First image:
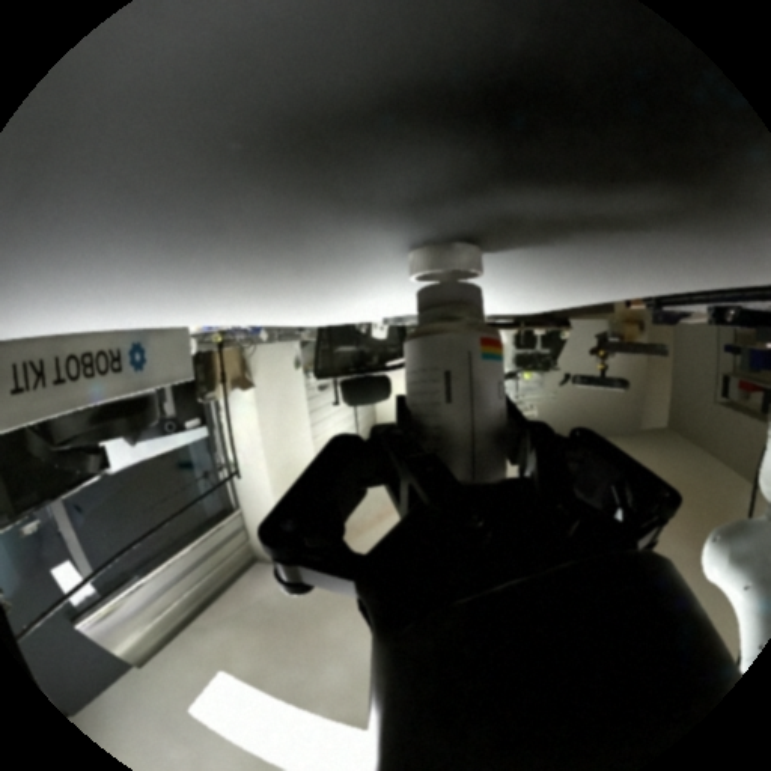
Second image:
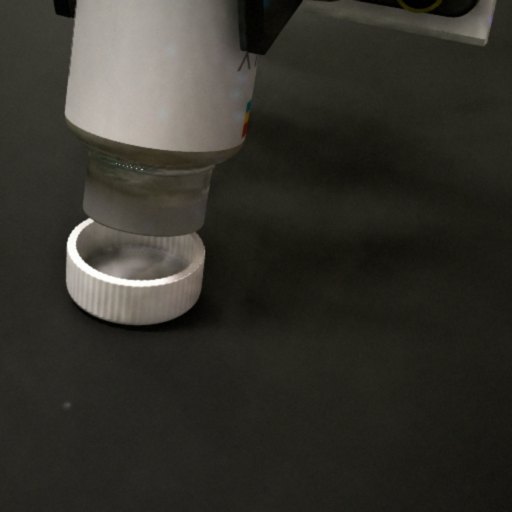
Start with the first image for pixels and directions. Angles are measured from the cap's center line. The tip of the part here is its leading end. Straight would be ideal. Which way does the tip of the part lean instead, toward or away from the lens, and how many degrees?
Away from the lens, 13°
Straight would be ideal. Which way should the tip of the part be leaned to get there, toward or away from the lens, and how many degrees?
Toward the lens, 13°
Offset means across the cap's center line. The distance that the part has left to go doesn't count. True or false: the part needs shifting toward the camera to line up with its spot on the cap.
False
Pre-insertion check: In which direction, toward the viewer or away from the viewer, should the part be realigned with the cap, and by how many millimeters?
Away from the viewer, 3 mm
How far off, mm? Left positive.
-1 mm
